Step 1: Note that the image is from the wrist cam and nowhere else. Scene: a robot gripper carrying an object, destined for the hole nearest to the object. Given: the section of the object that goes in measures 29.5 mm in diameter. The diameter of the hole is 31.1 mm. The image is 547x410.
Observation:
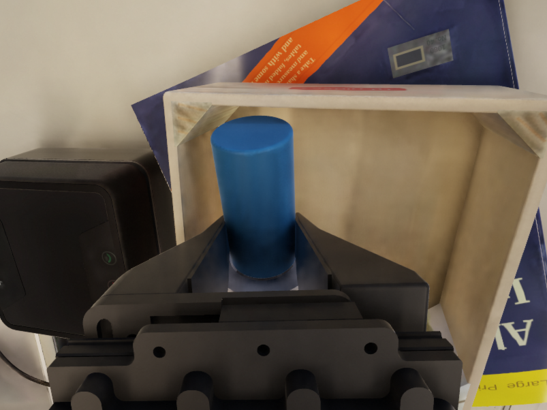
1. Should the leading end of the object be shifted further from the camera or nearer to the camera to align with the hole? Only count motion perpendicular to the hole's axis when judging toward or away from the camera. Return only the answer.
Further

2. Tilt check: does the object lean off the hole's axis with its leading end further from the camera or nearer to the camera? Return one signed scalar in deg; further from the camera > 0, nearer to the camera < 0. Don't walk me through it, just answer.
-4

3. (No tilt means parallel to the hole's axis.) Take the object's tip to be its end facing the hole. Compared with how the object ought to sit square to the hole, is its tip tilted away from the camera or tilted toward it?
Toward it
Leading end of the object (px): (263, 255)
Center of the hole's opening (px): (263, 254)
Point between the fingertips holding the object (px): (263, 227)
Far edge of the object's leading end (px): (261, 234)
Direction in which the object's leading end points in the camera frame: [0.10, 0.78, 0.62]
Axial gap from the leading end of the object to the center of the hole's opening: 2.4 mm
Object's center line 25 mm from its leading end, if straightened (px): (259, 213)
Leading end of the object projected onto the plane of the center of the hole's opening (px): (264, 258)
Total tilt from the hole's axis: 4°
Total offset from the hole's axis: 3.1 mm
